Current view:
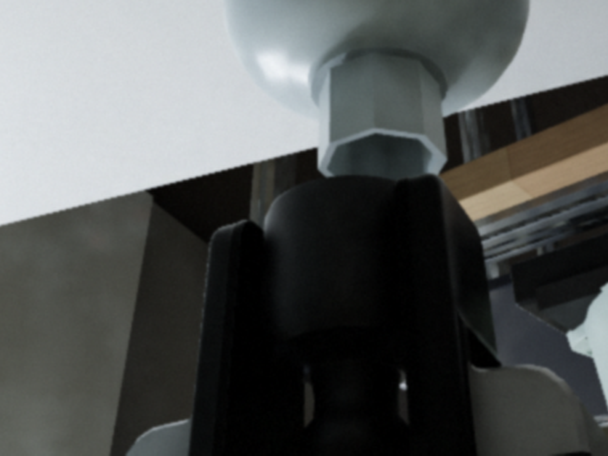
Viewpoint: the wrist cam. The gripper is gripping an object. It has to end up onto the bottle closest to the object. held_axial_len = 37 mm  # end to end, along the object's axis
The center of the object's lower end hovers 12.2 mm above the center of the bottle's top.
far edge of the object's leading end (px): (353, 255)
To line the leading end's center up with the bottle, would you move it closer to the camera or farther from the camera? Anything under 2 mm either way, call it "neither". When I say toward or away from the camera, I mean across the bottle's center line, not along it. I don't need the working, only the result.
farther
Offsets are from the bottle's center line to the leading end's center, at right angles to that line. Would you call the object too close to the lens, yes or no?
Yes
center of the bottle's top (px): (382, 164)
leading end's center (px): (350, 216)
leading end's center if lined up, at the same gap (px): (384, 228)
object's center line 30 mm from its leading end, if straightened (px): (354, 418)
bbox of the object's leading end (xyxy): [265, 171, 437, 255]
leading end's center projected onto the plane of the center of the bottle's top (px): (350, 152)
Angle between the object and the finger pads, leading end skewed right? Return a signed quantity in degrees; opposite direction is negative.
0
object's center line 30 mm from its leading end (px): (357, 418)
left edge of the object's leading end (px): (265, 219)
